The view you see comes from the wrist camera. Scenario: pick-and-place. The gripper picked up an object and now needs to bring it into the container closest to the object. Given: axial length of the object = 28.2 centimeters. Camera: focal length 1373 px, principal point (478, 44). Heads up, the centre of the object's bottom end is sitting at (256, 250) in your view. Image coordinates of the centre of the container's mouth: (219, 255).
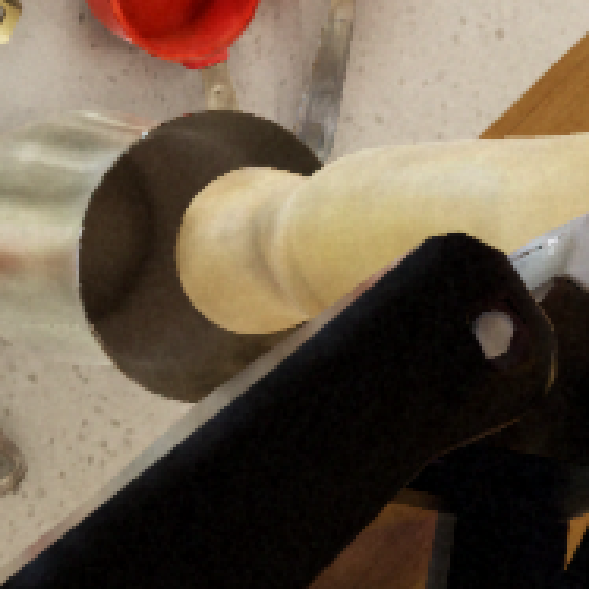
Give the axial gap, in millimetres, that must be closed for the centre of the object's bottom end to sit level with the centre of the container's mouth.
26.0 mm
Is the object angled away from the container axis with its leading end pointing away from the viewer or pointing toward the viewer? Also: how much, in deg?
away, 10°
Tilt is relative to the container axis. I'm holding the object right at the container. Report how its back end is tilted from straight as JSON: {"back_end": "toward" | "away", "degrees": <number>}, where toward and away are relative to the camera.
{"back_end": "toward", "degrees": 10}
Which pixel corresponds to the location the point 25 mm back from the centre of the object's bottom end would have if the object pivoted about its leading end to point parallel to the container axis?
(299, 256)
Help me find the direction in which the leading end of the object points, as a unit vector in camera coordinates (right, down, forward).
[-0.41, 0.14, 0.90]
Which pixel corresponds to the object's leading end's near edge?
(176, 238)
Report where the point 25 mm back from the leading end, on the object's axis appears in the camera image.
(283, 249)
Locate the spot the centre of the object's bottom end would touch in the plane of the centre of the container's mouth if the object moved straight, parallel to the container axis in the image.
(216, 244)
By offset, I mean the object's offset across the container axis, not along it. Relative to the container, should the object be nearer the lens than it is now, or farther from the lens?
Farther
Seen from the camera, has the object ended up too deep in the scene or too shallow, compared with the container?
Too shallow
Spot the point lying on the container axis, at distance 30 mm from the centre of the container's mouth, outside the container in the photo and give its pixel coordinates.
(266, 262)
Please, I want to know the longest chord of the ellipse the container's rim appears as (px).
290 px
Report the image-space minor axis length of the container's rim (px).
262 px
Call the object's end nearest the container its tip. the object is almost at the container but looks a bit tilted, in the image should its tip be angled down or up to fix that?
its tip should be angled up.
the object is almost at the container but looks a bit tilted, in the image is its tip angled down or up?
its tip is angled down.
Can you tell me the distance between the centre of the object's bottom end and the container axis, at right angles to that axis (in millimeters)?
3.3 mm
